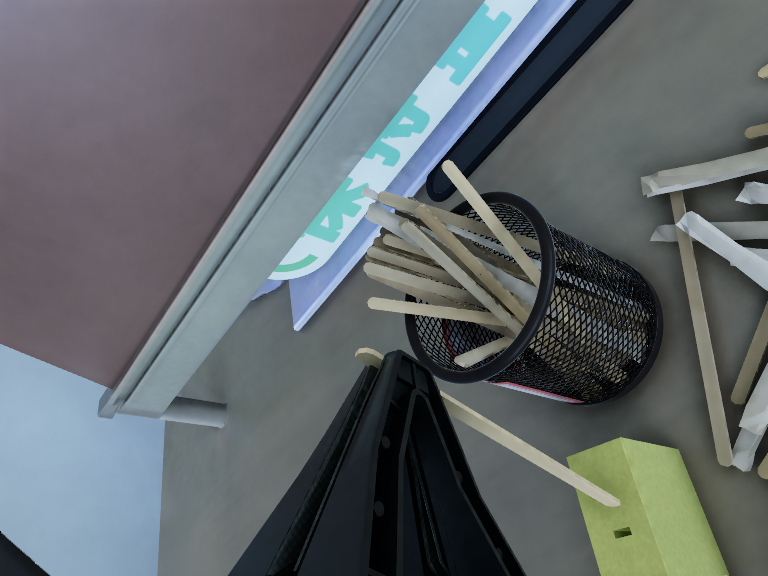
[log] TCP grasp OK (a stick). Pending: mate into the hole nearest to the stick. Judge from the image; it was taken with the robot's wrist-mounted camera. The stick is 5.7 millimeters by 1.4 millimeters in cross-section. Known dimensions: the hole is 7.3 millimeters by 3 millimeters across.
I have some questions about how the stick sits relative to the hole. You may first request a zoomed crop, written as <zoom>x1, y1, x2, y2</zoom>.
<zoom>550, 430, 670, 550</zoom>
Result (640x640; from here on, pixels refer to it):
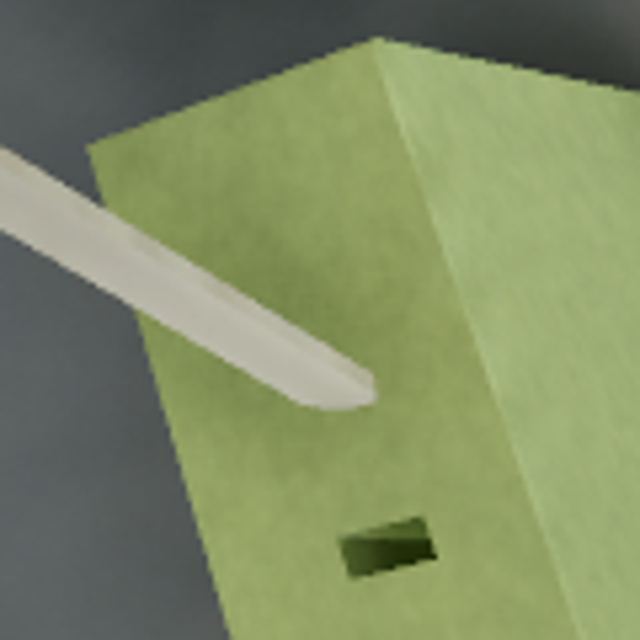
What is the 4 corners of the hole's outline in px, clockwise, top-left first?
(336, 537), (423, 515), (437, 559), (349, 580)
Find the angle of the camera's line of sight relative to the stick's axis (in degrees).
29°
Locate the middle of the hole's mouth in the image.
(386, 548)
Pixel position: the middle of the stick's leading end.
(351, 398)
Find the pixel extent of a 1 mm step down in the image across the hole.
15.0
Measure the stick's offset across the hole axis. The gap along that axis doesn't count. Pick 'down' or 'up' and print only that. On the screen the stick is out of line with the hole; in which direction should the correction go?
down
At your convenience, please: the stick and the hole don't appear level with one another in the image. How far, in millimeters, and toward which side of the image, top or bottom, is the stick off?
Toward the top, 10 mm
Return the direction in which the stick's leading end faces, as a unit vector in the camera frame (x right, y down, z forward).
[0.69, 0.49, 0.53]
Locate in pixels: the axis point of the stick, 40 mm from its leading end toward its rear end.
(67, 227)
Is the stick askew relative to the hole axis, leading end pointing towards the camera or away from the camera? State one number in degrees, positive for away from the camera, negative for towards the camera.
5
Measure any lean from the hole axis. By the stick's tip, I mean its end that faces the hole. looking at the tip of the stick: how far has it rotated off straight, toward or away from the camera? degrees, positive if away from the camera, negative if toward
+5°
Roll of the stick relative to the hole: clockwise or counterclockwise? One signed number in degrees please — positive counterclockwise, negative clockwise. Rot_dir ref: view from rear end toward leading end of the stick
-6
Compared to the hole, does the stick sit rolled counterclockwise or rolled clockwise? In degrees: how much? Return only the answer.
Clockwise, 6°
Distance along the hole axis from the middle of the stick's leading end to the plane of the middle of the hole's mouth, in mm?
5 mm
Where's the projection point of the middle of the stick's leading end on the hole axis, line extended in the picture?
(347, 546)
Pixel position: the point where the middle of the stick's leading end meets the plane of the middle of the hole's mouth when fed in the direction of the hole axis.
(390, 401)
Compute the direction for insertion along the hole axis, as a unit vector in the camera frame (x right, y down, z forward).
[0.78, 0.26, 0.56]
